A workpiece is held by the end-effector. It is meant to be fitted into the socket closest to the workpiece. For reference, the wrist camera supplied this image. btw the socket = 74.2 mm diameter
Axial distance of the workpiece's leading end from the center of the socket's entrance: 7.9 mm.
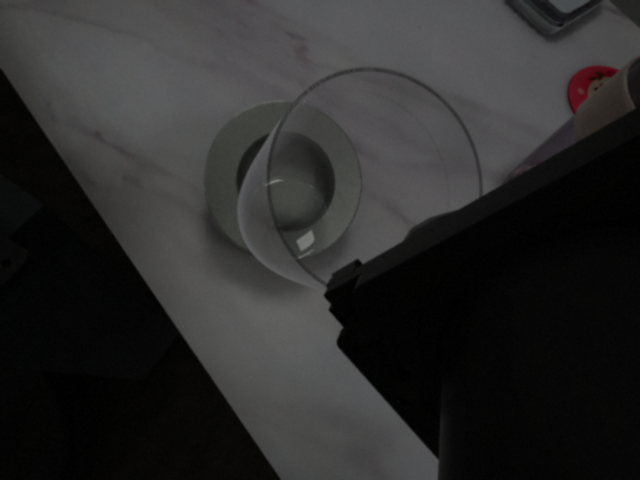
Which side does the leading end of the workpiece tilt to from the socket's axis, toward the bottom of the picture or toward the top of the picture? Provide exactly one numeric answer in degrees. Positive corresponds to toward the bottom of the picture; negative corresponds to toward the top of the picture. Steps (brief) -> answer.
Leading end at [286, 218]
50 mm back along its center line: [305, 211]
If it were straight, that would be at [303, 220]
The difference has a component of 8.0 px toward the top of the picture
At about 1.65 px/mm, that's 8.0 / 1.65 = 4.8 mm
Its back end leans asin(4.8 / 50) = 6° that way, so its leading end points toward the bottom of the picture
Answer: 6
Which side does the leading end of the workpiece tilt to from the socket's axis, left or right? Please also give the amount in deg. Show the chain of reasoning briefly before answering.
Leading end at [286, 218]
50 mm back along its center line: [305, 211]
If it were straight, that would be at [303, 220]
The difference has a component of 2.2 px right
At about 1.6 px/mm, that's 2.2 / 1.6 = 1.4 mm
Its back end leans asin(1.4 / 50) = 2° that way, so its leading end points left
Answer: 2° left
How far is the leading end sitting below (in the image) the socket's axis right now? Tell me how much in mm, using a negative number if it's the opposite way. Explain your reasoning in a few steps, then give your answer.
Leading end at [286, 218], socket at [287, 182]
Gap along the axis ≈ 7.9 mm
Pushed straight in, it lands at [284, 218]
Its miss has a component of 36.0 px toward the bottom of the picture
Scale that way ≈ 1.35 px/mm
Offset = 36.0 / 1.35 = 26.7 mm
Answer: 26.7
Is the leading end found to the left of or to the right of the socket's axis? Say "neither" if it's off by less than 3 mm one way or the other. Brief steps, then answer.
Leading end at [286, 218], socket at [287, 182]
Gap along the axis ≈ 7.9 mm
Pushed straight in, it lands at [284, 218]
Its miss has a component of 2.9 px left
Scale that way ≈ 1.33 px/mm
Offset = 2.9 / 1.33 = 2.2 mm
Answer: neither
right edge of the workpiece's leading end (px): [327, 218]
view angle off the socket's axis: 12°
